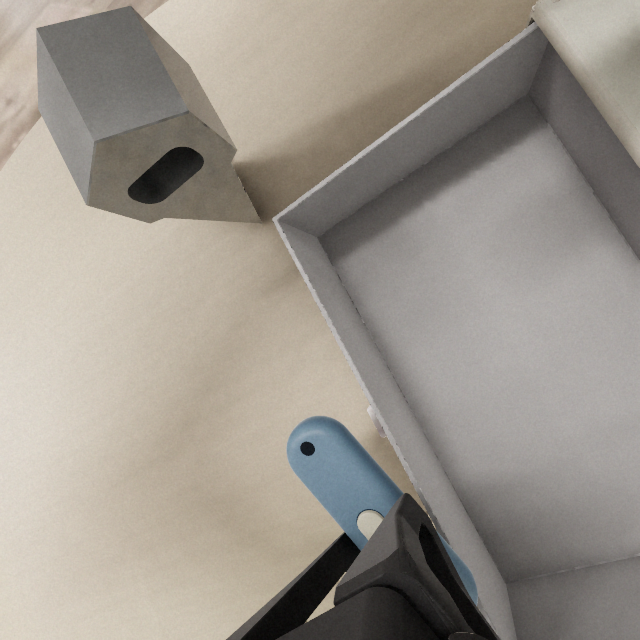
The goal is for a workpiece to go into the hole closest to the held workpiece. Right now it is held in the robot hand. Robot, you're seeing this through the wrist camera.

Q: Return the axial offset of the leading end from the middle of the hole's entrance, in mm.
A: 121 mm

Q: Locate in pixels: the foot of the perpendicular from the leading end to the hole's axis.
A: [300, 428]

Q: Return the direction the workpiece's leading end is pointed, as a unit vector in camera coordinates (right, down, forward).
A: [-0.66, -0.75, 0.03]

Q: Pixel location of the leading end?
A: [298, 424]

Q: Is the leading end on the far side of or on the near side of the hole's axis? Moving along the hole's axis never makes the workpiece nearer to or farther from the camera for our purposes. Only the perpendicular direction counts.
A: far side

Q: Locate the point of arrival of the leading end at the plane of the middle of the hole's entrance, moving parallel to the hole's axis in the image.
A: [175, 194]

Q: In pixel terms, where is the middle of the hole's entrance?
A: [166, 177]

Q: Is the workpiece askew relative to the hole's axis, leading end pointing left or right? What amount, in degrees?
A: left, 12 degrees

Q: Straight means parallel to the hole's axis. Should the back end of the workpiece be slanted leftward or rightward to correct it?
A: It should be slanted leftward.
